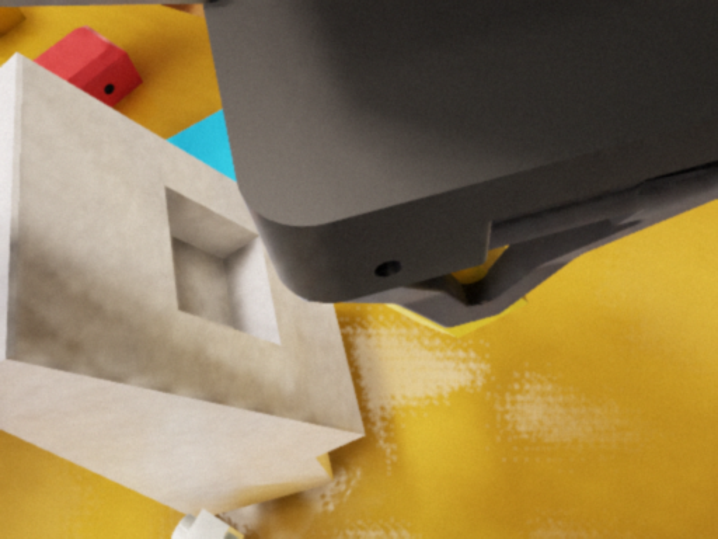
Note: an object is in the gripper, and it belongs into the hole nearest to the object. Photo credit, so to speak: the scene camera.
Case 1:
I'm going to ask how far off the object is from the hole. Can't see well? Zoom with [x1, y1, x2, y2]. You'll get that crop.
[100, 99, 540, 539]
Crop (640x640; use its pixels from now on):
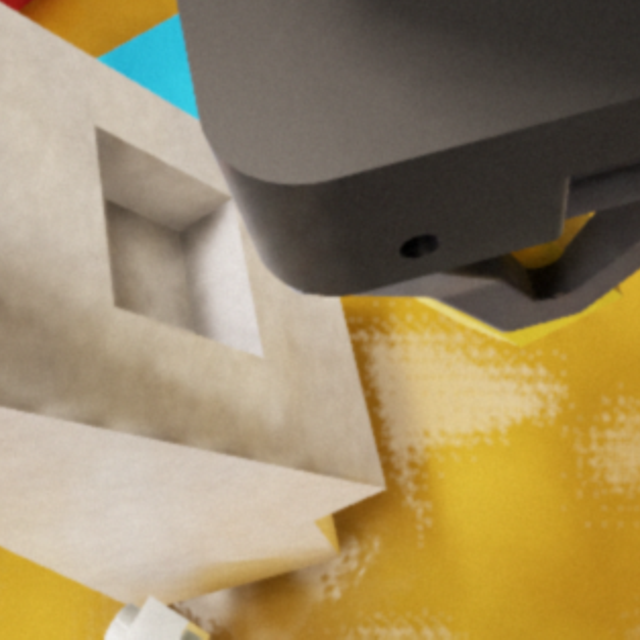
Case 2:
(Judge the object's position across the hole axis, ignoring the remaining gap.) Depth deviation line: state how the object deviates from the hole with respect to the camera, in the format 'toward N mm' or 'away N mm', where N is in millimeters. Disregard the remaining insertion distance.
away 10.7 mm
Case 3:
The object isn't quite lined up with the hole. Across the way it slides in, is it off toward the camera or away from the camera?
away
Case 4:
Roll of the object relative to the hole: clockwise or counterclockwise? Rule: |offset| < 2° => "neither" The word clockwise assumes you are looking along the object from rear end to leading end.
neither
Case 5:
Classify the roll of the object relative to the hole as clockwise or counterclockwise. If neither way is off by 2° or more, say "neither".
neither
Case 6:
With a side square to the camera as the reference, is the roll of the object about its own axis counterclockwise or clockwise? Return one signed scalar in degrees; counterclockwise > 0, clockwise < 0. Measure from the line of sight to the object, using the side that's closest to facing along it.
-32
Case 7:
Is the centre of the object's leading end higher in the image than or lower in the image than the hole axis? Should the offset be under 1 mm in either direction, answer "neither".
Lower
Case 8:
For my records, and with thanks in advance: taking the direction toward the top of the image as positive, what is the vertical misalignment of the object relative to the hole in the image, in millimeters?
-21.9 mm
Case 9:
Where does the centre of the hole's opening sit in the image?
(181, 244)
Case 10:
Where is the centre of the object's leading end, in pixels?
(426, 250)
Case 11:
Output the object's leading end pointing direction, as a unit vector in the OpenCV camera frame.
[-0.80, 0.46, 0.39]
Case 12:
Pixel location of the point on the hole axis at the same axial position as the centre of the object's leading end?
(338, 146)
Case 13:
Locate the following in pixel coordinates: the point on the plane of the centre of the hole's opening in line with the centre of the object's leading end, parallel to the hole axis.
(272, 335)
